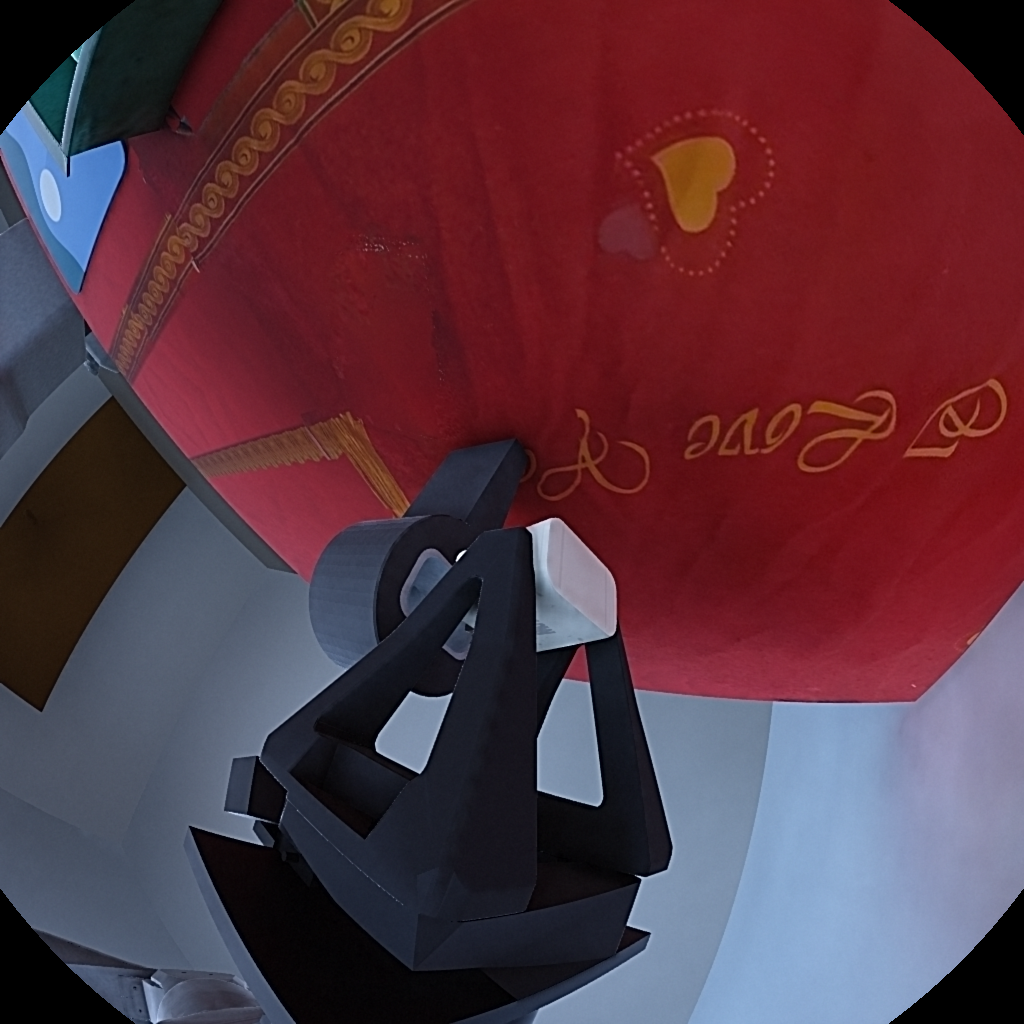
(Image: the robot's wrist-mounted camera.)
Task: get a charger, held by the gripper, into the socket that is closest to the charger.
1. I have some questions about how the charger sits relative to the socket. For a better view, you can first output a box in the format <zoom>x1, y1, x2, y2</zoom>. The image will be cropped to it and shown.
<zoom>240, 370, 650, 780</zoom>
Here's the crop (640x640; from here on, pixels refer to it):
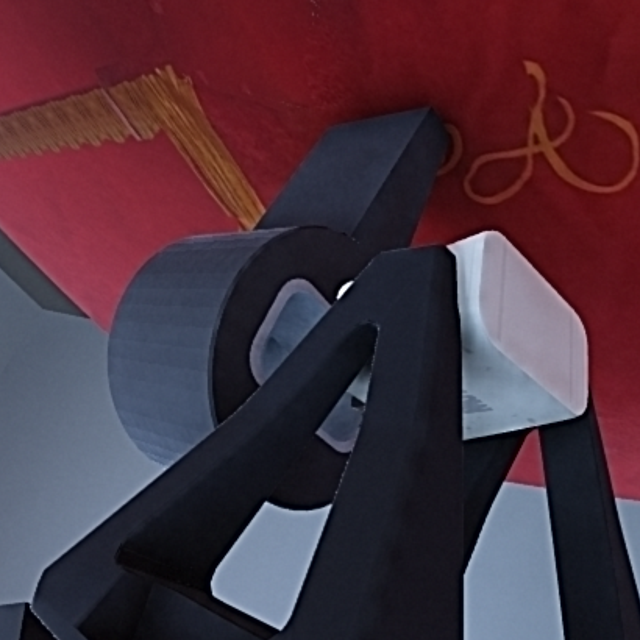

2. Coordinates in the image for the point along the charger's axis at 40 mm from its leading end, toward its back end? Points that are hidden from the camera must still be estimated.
(509, 335)

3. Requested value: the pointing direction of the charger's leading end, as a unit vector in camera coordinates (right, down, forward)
[-0.79, 0.32, 0.52]

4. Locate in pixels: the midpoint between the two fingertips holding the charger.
(488, 305)

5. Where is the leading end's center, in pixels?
(333, 382)

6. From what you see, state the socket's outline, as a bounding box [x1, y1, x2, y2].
[260, 291, 376, 442]

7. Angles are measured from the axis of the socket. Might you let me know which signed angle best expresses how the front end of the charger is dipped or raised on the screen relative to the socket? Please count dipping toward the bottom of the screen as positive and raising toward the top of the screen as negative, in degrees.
+14.6°

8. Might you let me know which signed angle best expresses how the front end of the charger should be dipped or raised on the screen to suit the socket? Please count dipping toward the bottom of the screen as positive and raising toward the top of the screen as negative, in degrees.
-14.6°

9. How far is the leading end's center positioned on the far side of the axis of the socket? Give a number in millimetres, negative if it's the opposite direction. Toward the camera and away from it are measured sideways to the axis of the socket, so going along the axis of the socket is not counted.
-8.7

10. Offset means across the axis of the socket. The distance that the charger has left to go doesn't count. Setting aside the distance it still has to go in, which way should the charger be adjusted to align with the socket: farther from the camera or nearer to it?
Farther

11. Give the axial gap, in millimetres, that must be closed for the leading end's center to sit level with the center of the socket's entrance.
10.8 mm

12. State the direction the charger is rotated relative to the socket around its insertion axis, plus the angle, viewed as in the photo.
counterclockwise, 4.7°

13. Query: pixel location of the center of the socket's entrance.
(323, 369)

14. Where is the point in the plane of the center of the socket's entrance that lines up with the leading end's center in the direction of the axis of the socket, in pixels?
(294, 378)

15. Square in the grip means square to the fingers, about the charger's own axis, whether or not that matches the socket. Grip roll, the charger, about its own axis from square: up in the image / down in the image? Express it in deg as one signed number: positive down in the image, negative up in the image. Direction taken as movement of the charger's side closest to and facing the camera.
-1.6

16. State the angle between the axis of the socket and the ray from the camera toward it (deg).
47.7 degrees
